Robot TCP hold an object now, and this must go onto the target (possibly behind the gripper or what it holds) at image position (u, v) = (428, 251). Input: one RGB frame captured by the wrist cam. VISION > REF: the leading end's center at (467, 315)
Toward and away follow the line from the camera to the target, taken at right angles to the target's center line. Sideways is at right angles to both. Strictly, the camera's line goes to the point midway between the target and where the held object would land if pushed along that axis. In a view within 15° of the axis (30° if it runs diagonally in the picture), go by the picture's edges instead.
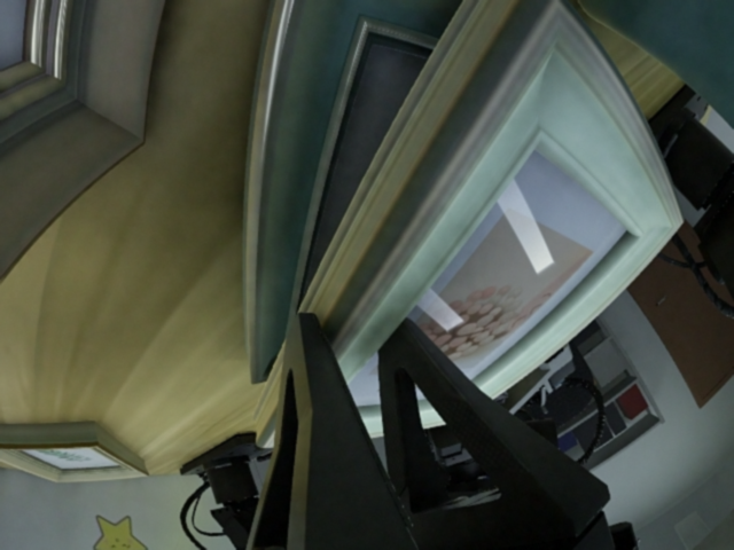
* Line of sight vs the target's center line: 61.0 deg
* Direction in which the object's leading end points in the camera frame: [-0.26, -0.72, 0.65]
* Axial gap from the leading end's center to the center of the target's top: 26.2 mm
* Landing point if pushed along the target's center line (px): (436, 268)
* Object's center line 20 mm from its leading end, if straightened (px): (491, 354)

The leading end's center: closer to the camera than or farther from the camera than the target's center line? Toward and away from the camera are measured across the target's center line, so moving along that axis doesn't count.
Farther

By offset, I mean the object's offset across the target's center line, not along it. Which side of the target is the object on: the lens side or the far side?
the far side

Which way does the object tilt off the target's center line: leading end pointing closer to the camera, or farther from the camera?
Farther

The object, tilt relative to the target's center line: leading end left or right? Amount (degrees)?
Right, 3.9 deg

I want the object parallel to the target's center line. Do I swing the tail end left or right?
Right

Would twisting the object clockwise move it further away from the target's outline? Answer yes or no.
Yes

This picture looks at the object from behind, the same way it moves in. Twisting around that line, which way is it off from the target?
Clockwise.

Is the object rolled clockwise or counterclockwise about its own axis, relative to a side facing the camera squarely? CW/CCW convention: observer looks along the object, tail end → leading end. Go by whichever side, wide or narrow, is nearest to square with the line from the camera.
Counterclockwise
